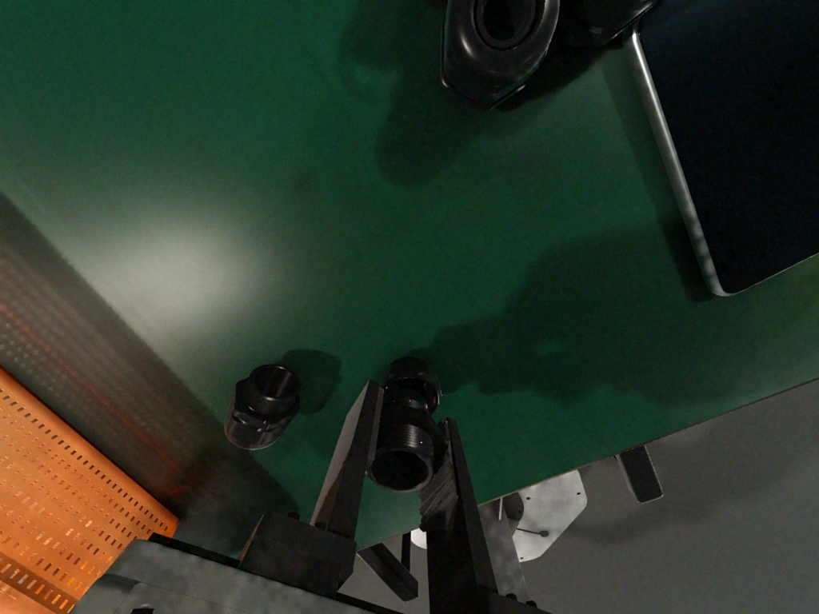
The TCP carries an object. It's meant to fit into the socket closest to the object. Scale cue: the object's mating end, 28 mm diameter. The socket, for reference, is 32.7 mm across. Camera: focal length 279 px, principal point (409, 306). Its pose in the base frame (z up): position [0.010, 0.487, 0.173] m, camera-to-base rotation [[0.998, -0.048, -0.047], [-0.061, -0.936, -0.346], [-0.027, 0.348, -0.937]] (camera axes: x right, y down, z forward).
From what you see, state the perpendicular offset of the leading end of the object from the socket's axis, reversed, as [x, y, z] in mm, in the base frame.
[2.5, -3.5, 0.0]

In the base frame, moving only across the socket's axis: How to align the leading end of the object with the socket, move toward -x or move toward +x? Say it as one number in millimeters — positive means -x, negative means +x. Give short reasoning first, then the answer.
Move to the right ≈ 2.9 mm, along [0.99, -0.11, 0.00]
Move further from the camera ≈ 3.2 mm, along [-0.11, -0.99, 0.00]
x: 2.9 × 0.99 + 3.2 × -0.11 = 2.5 mm
=> -2.5

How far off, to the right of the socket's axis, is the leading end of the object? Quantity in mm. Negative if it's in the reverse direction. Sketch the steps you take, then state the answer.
Leading end at (404, 401), socket at (409, 400)
Gap along the axis ≈ 5.3 mm
Pushed straight in, it lands at (404, 395)
Its miss has a component of 4.5 px to the left
Scale that way ≈ 1.58 px/mm
Offset = 4.5 / 1.58 = 2.8 mm
=> -2.8

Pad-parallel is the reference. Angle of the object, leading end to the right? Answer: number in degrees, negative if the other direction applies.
0

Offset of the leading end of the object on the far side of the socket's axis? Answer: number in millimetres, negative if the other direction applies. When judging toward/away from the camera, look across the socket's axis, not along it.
-3.2

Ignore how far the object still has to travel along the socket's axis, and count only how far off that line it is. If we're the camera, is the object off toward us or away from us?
toward us

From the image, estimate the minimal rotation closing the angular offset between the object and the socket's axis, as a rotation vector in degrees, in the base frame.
[-4, 1, 0]

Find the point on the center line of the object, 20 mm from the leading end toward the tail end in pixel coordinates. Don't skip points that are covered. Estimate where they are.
(402, 427)

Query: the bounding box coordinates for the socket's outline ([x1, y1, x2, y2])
[383, 378, 434, 420]

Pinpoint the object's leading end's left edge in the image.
(386, 400)

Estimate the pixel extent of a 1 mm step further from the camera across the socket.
1.3

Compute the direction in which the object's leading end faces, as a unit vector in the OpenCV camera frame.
[0.03, -0.41, 0.91]

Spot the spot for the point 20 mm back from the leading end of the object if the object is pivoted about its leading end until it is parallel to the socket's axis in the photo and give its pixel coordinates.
(402, 425)

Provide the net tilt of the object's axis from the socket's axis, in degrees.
4
